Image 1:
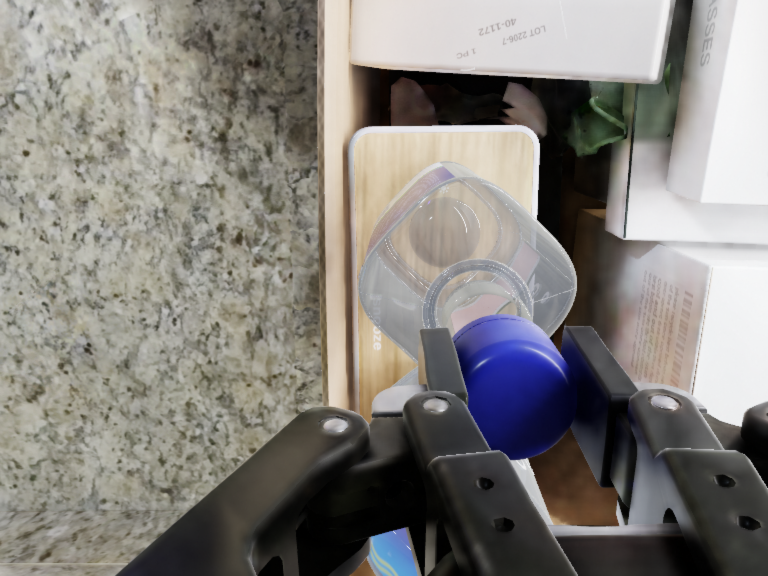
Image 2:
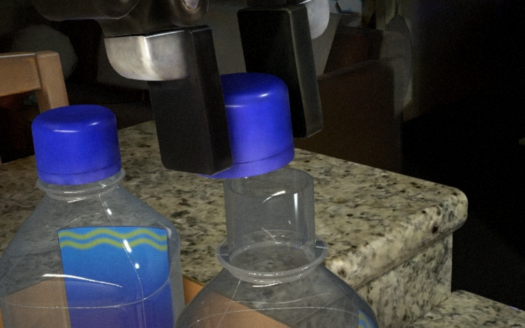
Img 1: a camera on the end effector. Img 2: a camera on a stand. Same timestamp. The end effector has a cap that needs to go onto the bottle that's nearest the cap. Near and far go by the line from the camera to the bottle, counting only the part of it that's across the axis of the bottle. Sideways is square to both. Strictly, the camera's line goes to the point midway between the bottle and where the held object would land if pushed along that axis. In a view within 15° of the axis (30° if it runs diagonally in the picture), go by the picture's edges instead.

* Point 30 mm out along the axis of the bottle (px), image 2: x=263, y=76
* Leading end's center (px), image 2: x=240, y=159
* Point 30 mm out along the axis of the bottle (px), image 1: x=503, y=374
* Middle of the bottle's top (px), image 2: x=268, y=181
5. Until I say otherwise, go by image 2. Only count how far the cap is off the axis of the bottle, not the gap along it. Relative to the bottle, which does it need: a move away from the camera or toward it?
toward
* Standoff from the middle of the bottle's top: 5.6 mm
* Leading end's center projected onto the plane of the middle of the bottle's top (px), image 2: x=241, y=178
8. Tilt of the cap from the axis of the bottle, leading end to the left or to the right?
Right
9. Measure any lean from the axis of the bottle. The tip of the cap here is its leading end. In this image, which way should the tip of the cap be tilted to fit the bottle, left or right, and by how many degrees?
Left, 3 degrees
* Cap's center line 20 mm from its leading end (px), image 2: x=233, y=90
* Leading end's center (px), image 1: x=498, y=370
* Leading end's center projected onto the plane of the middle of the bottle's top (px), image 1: x=495, y=362
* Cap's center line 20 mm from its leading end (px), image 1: x=513, y=402
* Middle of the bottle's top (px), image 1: x=486, y=334
